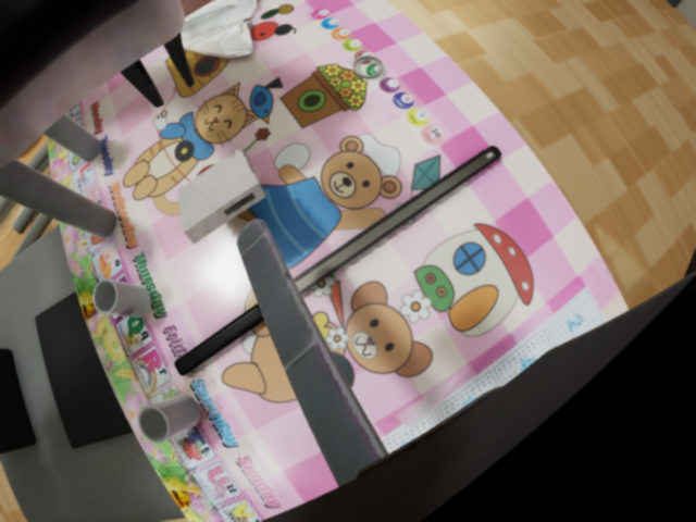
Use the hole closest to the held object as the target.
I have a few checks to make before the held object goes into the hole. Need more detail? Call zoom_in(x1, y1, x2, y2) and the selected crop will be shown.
zoom_in(140, 160, 330, 350)
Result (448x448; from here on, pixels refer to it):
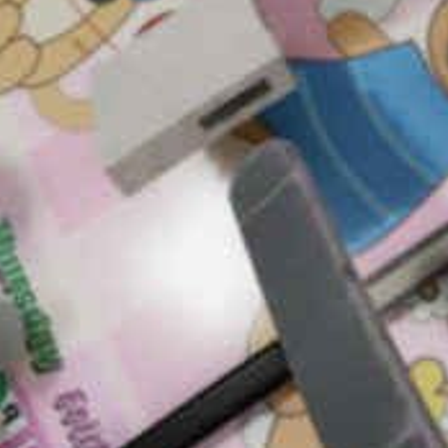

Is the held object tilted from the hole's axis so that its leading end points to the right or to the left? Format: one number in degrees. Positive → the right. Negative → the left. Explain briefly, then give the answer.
Leading end at (255, 156)
50 mm back along its center line: (319, 308)
If it were straight, that would be at (321, 309)
The difference has a component of 0.9 px to the left
At about 5.45 px/mm, that's 0.9 / 5.45 = 0.2 mm
Its tail end leans asin(0.2 / 50) = 0° that way
Answer: 0

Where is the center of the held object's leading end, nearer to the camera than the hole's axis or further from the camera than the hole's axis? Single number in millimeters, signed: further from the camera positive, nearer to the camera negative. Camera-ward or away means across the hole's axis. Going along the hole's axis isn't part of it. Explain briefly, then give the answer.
Leading end at (255, 156), hole at (235, 104)
Gap along the axis ≈ 19.0 mm
Pushed straight in, it lands at (237, 113)
Its miss has a component of 9.0 px further from the camera
Scale that way ≈ 3.4 px/mm
Offset = 9.0 / 3.4 = 2.6 mm
Answer: 2.6

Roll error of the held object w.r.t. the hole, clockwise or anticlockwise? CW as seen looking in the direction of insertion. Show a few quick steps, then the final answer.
Across its leading end, its midline runs from (237, 174) to (273, 138)
Matched to the hole, that would run from (233, 170) to (277, 142)
So it's rolled about 15° anticlockwise
Answer: anticlockwise
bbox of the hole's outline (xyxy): [196, 76, 273, 132]
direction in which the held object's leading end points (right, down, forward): [-0.44, -0.62, 0.65]
